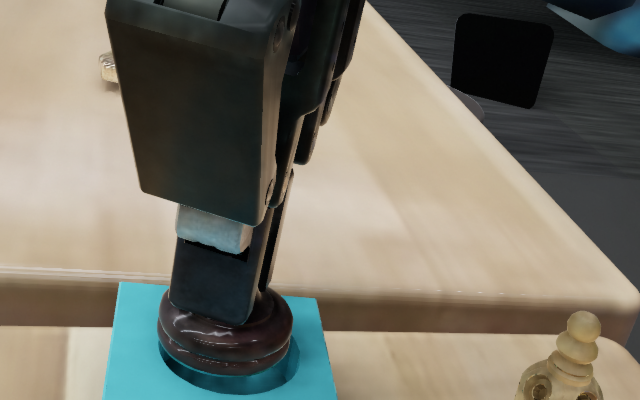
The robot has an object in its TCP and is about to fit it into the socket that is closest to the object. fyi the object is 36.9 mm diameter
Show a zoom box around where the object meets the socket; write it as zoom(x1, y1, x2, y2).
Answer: zoom(120, 80, 440, 400)
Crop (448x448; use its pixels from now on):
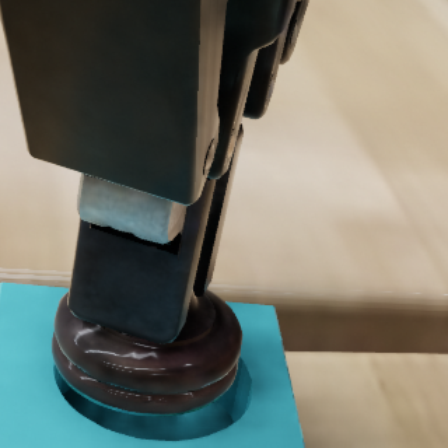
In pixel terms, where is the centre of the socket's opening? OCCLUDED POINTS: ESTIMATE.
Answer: [154, 374]
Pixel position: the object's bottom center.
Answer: [144, 361]
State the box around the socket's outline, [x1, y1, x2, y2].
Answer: [53, 318, 252, 440]
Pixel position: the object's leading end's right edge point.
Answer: [235, 375]
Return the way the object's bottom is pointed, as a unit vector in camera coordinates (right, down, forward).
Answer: [-0.19, 0.88, 0.43]
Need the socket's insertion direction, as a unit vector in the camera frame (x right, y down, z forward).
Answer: [-0.18, 0.88, 0.43]
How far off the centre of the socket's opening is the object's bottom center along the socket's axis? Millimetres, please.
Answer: 2 mm
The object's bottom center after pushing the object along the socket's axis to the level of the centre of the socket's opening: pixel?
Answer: [142, 371]
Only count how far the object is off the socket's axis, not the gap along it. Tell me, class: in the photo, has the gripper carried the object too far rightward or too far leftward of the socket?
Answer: It has carried it too far leftward.
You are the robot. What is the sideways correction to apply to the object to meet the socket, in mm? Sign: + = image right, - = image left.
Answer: +2 mm
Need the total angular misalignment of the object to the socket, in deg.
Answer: 0
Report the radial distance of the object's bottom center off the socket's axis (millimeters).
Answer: 2
